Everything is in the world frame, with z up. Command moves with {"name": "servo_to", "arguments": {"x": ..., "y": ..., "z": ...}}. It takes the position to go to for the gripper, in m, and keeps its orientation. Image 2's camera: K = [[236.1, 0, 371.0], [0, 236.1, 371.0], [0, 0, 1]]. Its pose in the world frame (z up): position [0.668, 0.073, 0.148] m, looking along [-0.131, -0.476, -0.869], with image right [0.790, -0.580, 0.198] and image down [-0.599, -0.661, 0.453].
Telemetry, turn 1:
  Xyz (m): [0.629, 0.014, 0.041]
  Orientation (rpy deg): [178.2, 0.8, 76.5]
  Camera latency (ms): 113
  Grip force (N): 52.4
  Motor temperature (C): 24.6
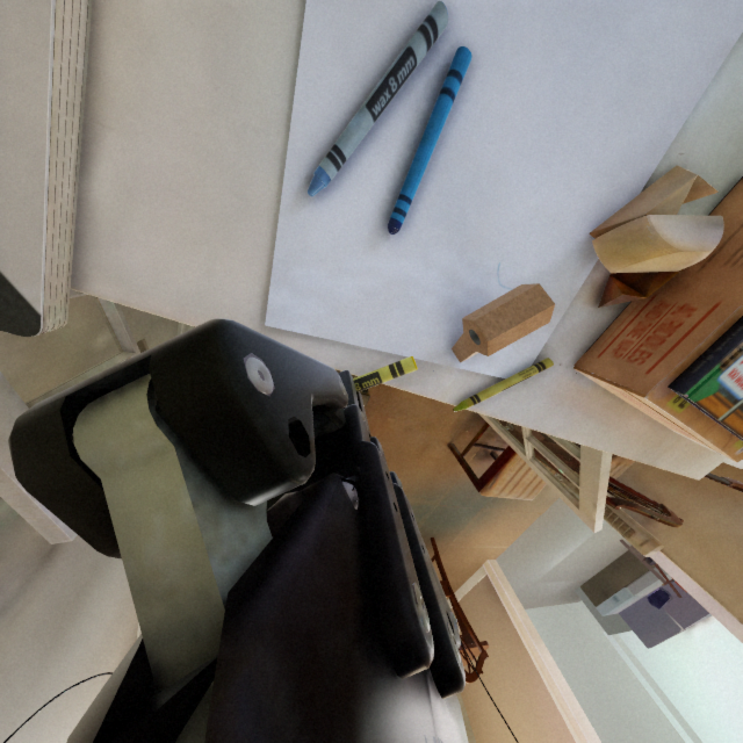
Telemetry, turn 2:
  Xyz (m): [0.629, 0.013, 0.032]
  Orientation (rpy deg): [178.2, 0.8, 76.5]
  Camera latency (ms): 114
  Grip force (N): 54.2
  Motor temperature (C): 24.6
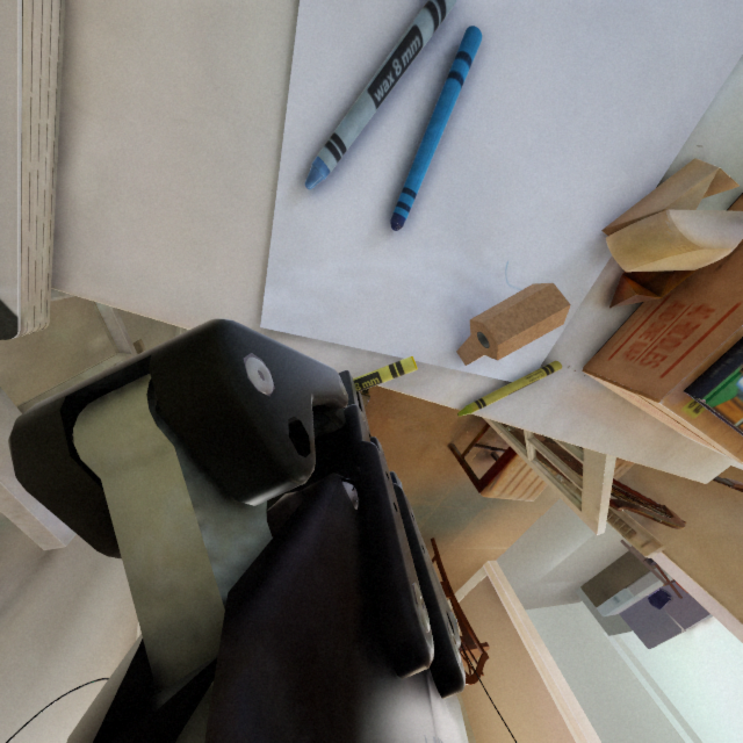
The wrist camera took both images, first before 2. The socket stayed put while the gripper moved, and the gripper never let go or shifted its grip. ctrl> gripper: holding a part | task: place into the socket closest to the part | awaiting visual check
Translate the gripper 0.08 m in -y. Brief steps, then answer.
Now at [0.629, 0.013, 0.032]
Move by [0.000, -0.080, 0.000]
x: 0.629 + 0.000 = 0.629
y: 0.013 - 0.080 = -0.067
z: 0.032 + 0.000 = 0.032
Answer: {"name": "servo_to", "arguments": {"x": 0.629, "y": -0.067, "z": 0.032}}
